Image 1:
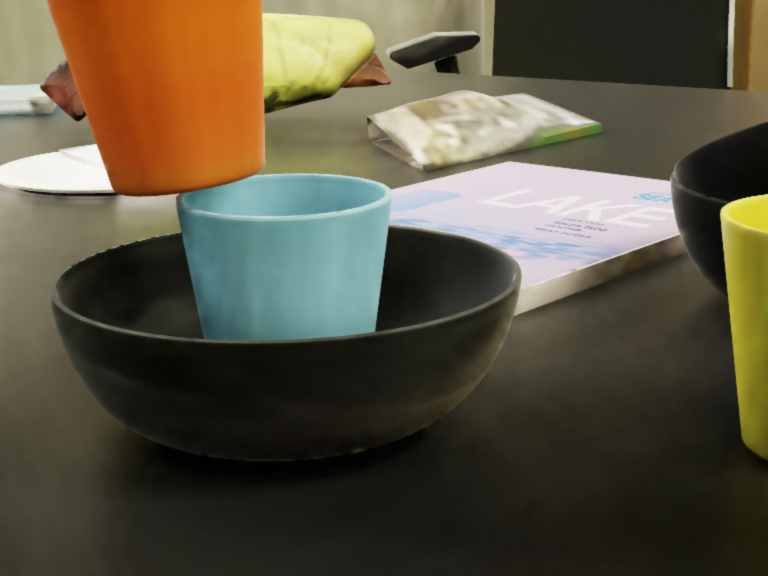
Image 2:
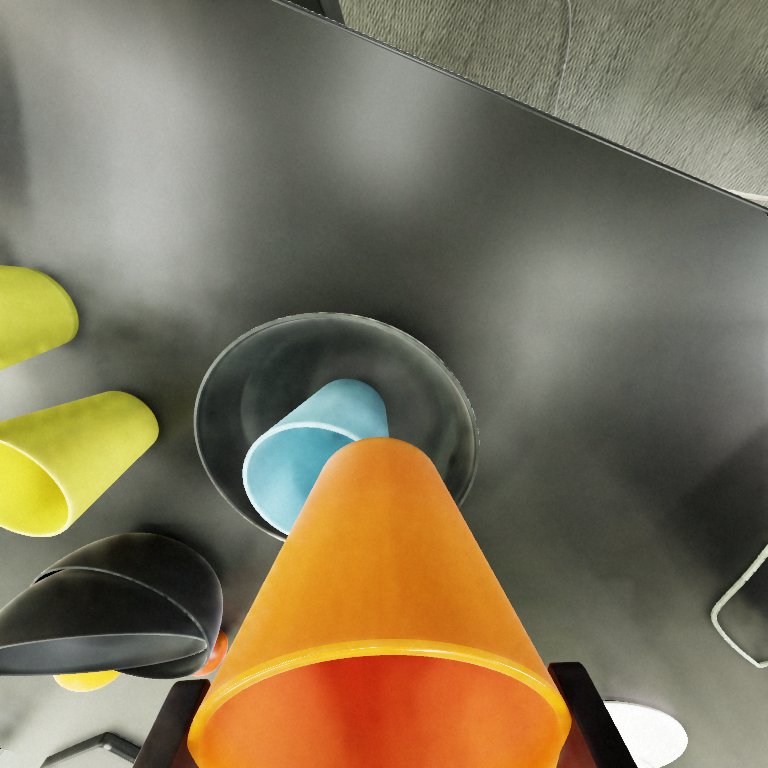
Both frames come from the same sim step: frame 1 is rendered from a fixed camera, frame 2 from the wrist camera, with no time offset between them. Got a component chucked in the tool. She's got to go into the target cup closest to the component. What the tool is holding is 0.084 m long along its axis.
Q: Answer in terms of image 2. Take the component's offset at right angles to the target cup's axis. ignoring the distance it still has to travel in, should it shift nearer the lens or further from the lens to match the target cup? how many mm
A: further from the lens, 19 mm

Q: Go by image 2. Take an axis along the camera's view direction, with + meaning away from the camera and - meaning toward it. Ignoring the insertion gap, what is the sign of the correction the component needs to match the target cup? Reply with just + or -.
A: +

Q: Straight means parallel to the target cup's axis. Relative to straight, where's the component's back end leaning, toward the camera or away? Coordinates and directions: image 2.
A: It's leaning toward the camera.

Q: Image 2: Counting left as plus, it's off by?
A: -28 mm

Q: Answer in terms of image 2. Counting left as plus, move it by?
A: 28 mm

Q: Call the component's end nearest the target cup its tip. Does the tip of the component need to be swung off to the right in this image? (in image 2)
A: Yes.
